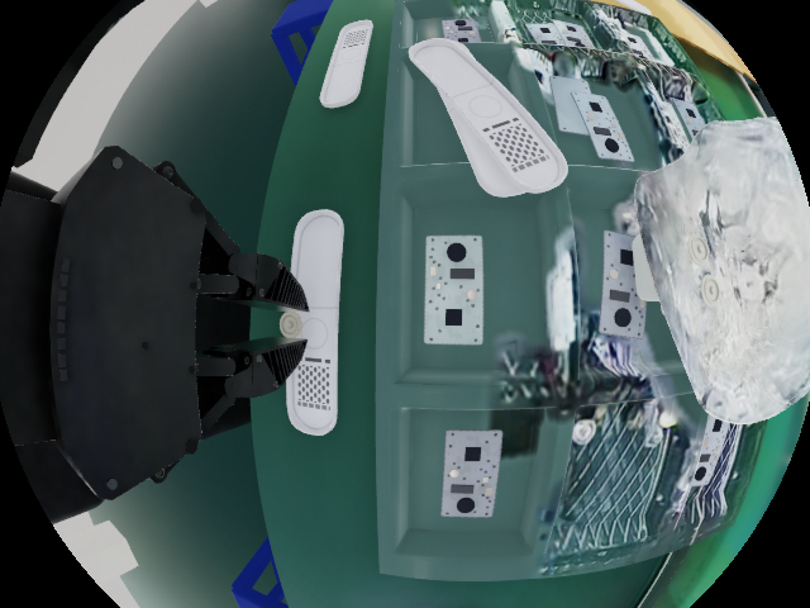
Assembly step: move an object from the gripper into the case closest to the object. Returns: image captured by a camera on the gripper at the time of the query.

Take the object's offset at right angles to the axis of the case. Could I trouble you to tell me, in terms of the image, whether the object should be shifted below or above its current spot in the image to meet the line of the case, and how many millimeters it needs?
Above, 3.2 mm
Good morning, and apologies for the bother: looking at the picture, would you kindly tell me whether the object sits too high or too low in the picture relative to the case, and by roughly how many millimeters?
Too low, by 3.2 mm
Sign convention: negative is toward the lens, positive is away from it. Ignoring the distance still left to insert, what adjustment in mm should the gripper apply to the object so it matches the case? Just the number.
-14.2
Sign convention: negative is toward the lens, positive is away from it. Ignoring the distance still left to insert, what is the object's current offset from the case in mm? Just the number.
14.2
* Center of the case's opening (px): (310,321)
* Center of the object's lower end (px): (291,324)
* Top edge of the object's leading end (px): (292,310)
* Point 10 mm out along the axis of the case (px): (302,320)
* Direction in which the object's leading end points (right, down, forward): [0.18, 0.07, 0.98]
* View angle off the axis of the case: 30°
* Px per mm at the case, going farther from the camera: 1.3
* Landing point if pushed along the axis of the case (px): (292,324)
